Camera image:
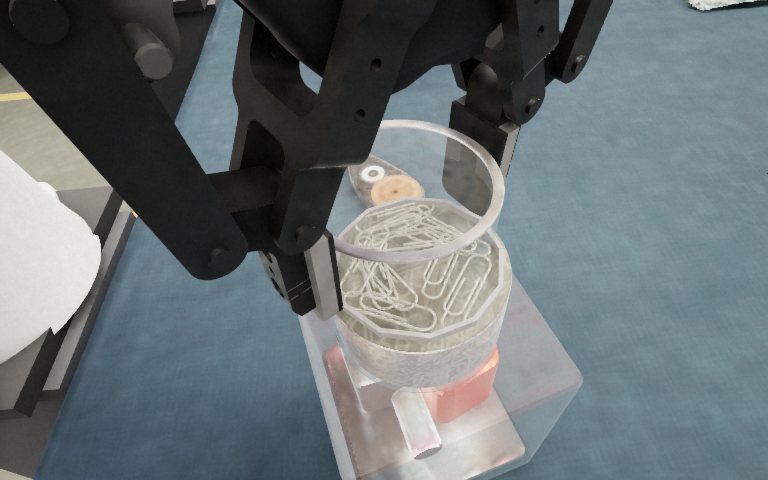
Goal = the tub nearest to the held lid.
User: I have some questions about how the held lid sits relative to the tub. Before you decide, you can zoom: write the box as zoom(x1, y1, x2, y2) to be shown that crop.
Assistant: zoom(180, 80, 530, 430)
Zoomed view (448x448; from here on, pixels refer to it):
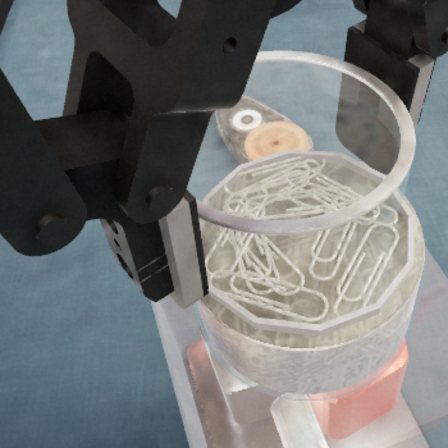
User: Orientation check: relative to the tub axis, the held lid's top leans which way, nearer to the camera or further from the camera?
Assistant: Further
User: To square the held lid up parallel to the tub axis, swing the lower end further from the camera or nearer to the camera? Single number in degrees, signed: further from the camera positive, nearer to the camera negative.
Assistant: 2
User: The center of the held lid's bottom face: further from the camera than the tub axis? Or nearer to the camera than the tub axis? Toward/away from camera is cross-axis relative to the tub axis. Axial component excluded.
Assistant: Further
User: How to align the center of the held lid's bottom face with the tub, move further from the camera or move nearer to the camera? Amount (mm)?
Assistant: 12 mm nearer
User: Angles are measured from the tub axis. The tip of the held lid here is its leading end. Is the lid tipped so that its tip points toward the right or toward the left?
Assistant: Its tip points toward the left.
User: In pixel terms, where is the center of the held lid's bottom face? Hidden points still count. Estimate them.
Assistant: (279, 164)
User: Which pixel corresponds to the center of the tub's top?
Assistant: (302, 228)
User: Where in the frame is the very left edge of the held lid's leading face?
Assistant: (154, 168)
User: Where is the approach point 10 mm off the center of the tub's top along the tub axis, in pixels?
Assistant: (301, 202)
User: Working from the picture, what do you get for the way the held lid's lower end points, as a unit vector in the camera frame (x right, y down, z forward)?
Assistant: [0.03, 0.66, 0.75]
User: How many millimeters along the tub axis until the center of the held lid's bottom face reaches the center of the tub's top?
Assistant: 10 mm
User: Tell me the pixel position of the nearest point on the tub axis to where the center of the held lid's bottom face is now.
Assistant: (301, 201)
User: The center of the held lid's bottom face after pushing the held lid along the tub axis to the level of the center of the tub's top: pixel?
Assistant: (281, 191)
